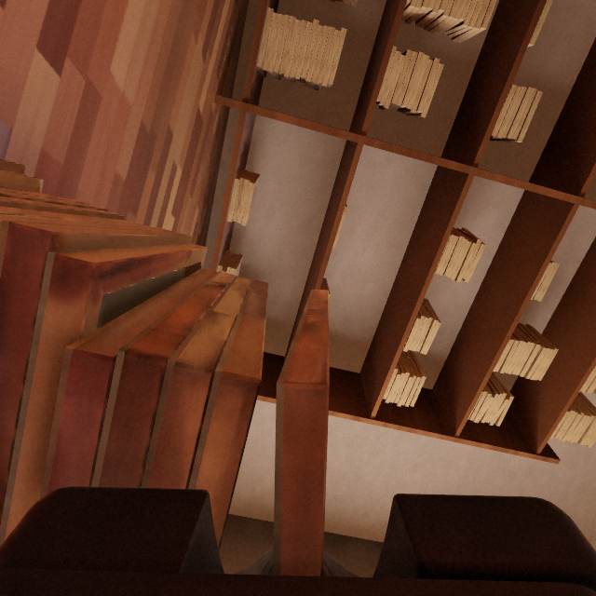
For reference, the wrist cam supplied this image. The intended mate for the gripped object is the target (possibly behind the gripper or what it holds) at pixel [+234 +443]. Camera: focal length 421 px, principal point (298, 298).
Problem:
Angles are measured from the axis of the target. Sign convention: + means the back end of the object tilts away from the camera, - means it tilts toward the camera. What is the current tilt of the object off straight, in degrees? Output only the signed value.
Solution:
-13
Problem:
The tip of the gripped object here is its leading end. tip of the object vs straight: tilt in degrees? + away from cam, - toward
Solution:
+13°
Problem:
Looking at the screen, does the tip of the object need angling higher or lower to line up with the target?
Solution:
Higher
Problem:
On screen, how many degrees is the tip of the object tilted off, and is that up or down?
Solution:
8°, down
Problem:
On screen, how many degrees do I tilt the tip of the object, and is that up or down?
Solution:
8°, up
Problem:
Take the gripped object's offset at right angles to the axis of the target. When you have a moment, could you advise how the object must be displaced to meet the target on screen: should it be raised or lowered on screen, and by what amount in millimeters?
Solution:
Raised, 1.2 mm
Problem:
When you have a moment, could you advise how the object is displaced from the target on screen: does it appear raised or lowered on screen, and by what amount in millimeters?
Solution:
Lowered, 1.2 mm
